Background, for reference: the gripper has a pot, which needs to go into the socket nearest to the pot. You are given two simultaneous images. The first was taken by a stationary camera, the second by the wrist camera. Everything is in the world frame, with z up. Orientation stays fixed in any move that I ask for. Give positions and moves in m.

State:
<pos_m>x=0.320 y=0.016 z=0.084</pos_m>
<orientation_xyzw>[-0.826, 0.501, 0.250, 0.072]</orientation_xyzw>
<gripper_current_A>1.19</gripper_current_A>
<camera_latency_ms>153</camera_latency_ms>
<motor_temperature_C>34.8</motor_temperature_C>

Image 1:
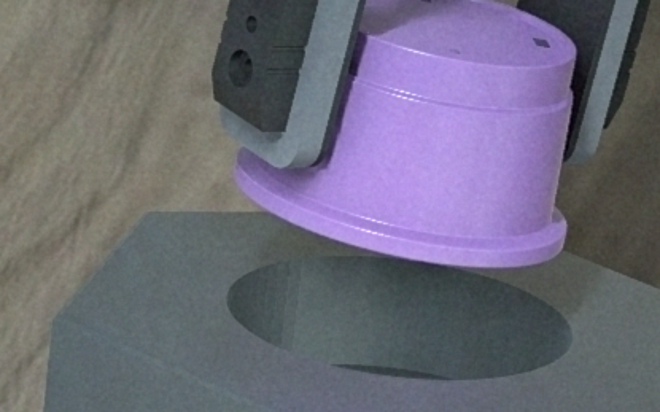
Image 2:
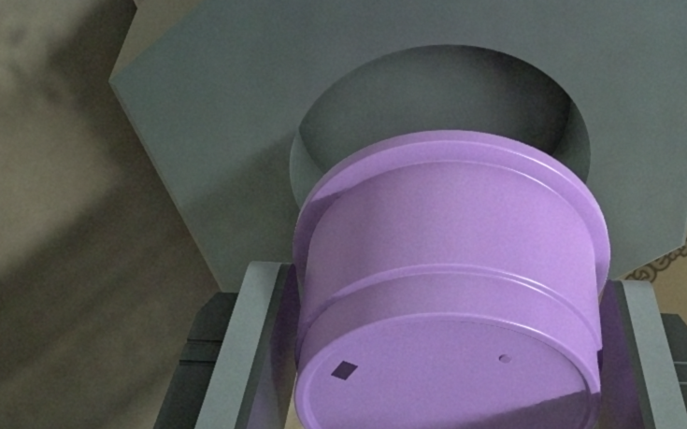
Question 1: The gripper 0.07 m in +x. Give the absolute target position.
x=0.390 y=0.016 z=0.084
